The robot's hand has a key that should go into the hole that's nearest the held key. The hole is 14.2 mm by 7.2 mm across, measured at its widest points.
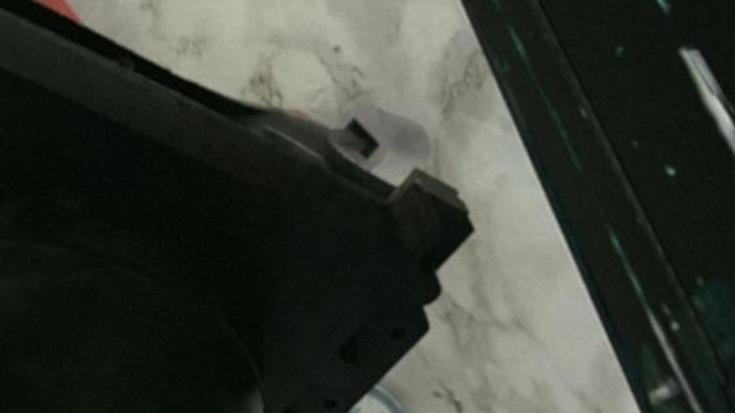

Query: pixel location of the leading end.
x=357, y=139

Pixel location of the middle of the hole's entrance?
x=360, y=138

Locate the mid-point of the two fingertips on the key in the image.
x=275, y=123

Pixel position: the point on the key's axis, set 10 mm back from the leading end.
x=343, y=139

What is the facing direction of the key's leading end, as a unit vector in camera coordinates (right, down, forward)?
[0.59, 0.03, 0.81]

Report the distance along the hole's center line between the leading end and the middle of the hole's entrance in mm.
2 mm

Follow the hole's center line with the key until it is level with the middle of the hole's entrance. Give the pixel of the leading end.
x=359, y=140

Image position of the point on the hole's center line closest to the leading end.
x=358, y=137

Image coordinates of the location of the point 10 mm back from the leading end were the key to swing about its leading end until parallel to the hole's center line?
x=343, y=136

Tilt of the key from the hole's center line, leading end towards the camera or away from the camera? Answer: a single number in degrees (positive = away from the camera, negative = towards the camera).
2
